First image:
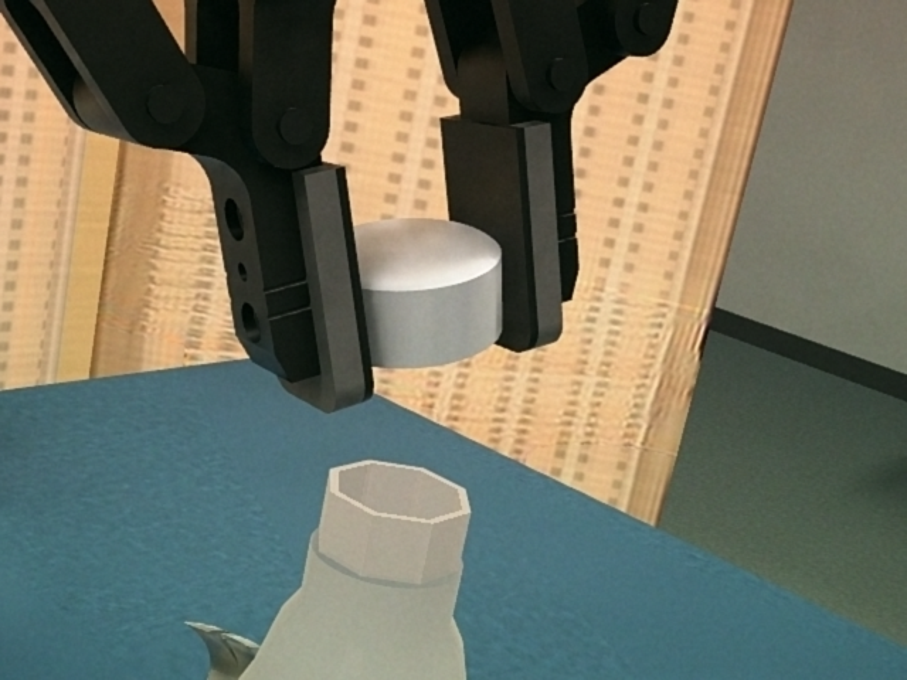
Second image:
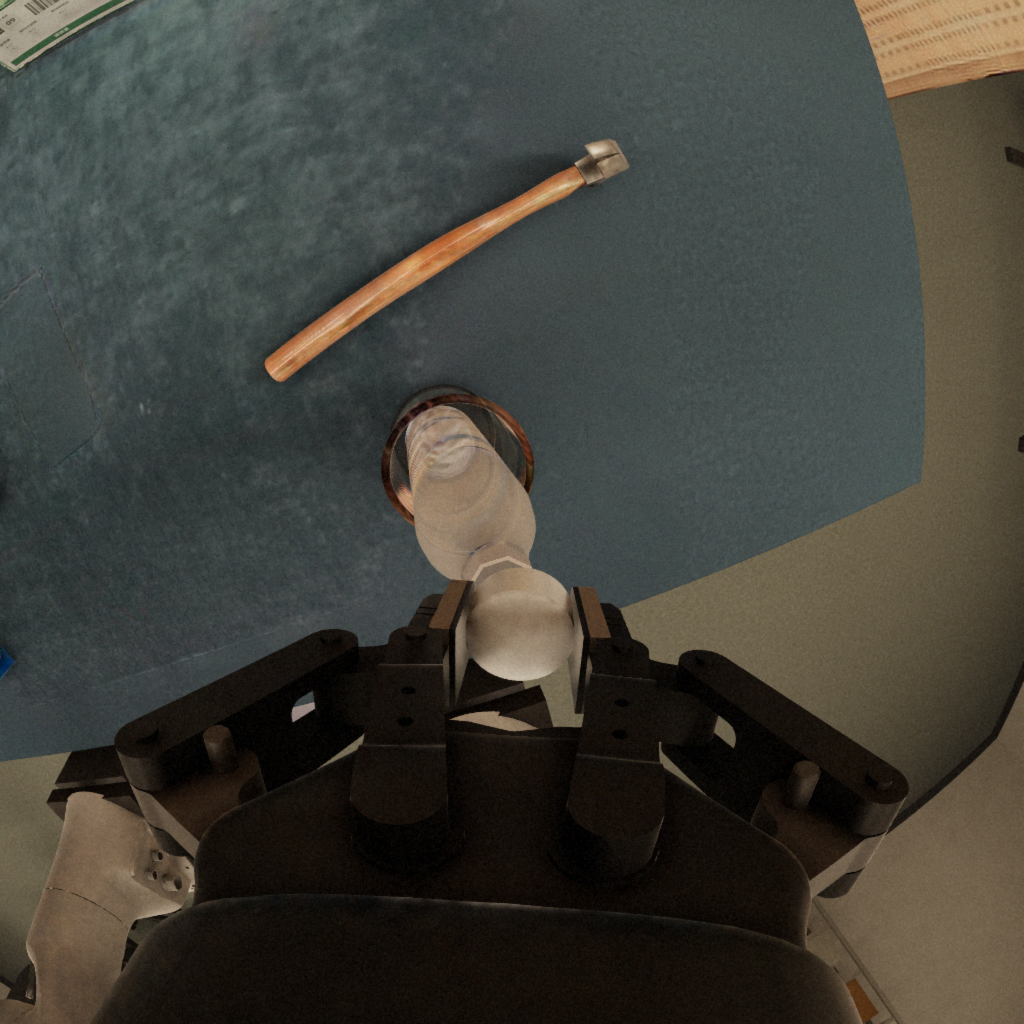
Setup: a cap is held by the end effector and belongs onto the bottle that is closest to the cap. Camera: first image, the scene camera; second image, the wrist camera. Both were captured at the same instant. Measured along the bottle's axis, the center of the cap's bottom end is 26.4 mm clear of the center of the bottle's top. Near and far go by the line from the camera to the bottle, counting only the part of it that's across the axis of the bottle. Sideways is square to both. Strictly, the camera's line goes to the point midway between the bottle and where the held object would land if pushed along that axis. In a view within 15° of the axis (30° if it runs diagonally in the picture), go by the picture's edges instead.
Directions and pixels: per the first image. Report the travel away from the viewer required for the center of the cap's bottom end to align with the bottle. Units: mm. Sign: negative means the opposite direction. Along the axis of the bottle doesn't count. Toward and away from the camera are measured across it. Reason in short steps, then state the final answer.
The first image: leading end at (409, 327), bottle at (399, 490)
The second image: leading end at (521, 613), bottle at (502, 589)
Let g be the gap along the axis, d the offset away from the first image's camera, and s the offset to the right in the first image
s ≈ -3.6 mm
In the first image it looks 26.3 mm out along the axis: 0.93 g + 0.38 d = 26.3
In the second image it looks 2.2 mm across the axis (right is positive): 0.84 d + 0.54 s = 2.2
Solving: g = 26.3 mm, d = 4.9 mm
Final answer: -4.9
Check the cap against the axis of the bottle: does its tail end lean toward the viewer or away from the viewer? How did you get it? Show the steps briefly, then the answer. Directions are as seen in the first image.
If it were straight, the cap would be seen about 75° from end-on
It's seen about 66° from end-on
Its tail end leans 75 - 66 = 9° toward the viewer, so its leading end points away from the viewer
Final answer: toward
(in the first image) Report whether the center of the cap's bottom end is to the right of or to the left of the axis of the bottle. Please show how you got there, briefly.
Leading end at (409, 327), bottle at (399, 490)
Gap along the axis ≈ 26.4 mm
Pushed straight on, it lands at (380, 475)
Its miss has a component of 21.7 px to the left
Scale that way ≈ 5.98 px/mm
Offset = 21.7 / 5.98 = 3.6 mm
Final answer: left
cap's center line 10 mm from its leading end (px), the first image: (406, 271)
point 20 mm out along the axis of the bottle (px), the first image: (422, 377)
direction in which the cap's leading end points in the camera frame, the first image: [0.02, 0.91, 0.42]
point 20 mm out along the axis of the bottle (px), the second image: (515, 619)
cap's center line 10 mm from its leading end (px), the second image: (519, 631)
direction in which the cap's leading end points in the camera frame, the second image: [0.05, -0.35, 0.93]
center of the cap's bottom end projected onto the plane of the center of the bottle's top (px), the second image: (503, 573)
